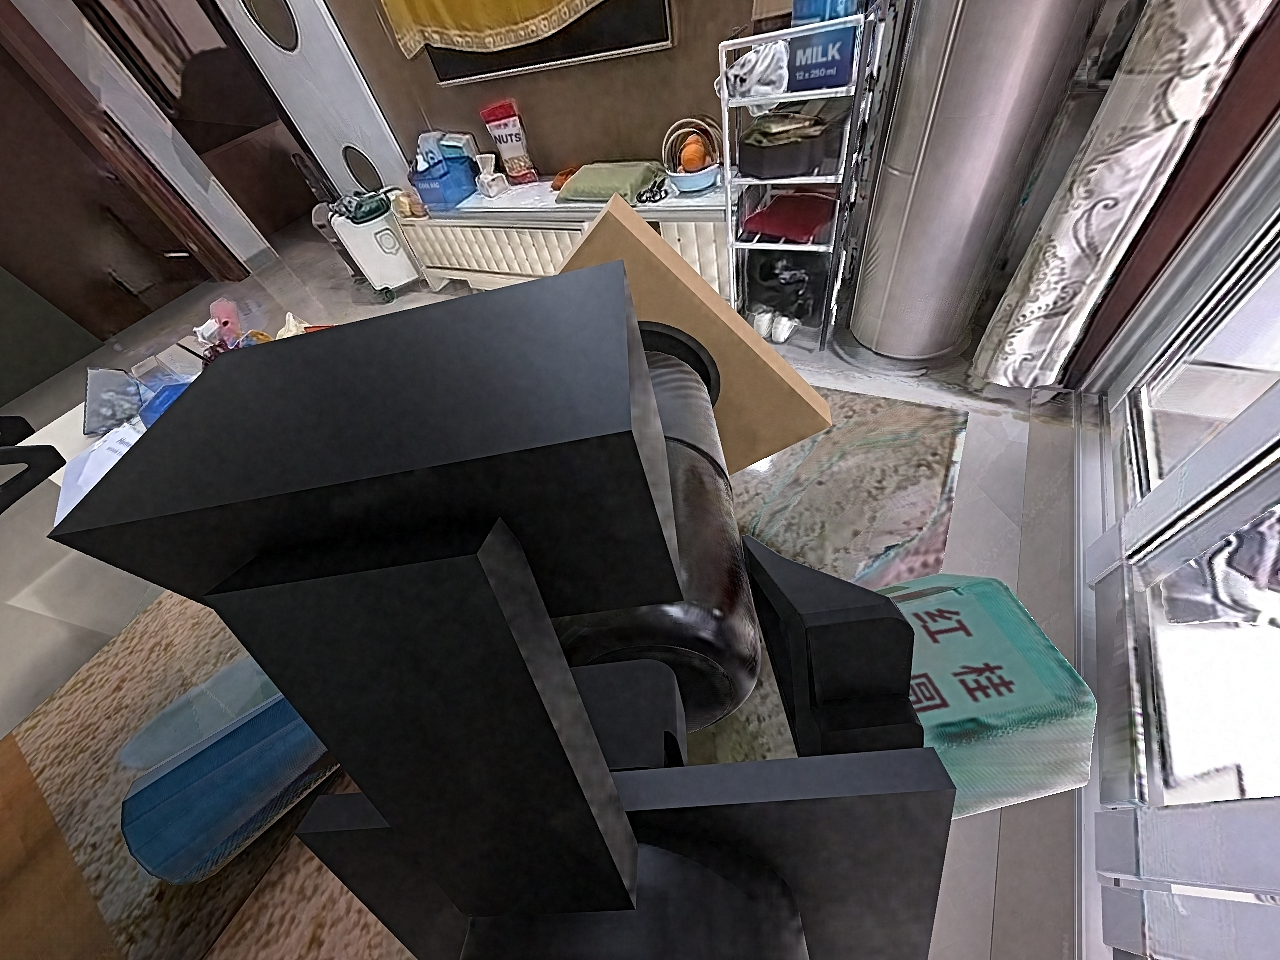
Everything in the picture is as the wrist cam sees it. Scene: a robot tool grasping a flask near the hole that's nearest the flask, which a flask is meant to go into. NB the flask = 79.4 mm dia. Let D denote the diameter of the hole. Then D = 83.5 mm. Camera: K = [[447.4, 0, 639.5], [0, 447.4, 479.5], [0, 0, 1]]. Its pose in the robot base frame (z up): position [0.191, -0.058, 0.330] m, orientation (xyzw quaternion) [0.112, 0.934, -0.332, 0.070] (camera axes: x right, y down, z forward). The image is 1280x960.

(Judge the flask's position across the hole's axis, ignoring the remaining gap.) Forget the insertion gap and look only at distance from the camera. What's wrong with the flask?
Too close to the camera.
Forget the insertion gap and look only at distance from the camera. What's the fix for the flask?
Move it away from the camera.
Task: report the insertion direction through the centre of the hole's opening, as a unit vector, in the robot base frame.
[-0.31, -0.95, 0.00]
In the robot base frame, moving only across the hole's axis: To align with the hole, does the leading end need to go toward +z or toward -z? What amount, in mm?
-z, 0.6 mm
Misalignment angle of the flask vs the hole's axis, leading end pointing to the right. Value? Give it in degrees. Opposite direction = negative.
-4.9
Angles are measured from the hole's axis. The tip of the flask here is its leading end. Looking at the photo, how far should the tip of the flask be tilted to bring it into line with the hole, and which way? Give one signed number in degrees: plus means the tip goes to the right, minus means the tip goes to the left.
4.9°
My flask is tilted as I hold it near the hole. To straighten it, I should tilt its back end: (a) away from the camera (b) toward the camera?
a
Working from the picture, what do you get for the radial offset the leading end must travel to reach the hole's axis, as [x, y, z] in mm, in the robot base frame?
[3.3, -1.1, -0.6]
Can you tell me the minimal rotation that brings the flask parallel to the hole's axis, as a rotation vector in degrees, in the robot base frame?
[-16, 5, -11]
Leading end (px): (646, 413)
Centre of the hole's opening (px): (646, 384)
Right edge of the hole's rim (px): (709, 397)
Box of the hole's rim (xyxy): [584, 330, 710, 428]
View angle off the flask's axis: 26.8°
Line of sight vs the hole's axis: 42.1°
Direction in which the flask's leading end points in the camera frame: [0.01, -0.58, 0.82]
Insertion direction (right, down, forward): [0.14, -0.80, 0.59]
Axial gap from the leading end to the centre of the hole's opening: 27.8 mm
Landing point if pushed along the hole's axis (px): (651, 383)
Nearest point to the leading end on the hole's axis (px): (640, 414)
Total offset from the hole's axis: 3.6 mm
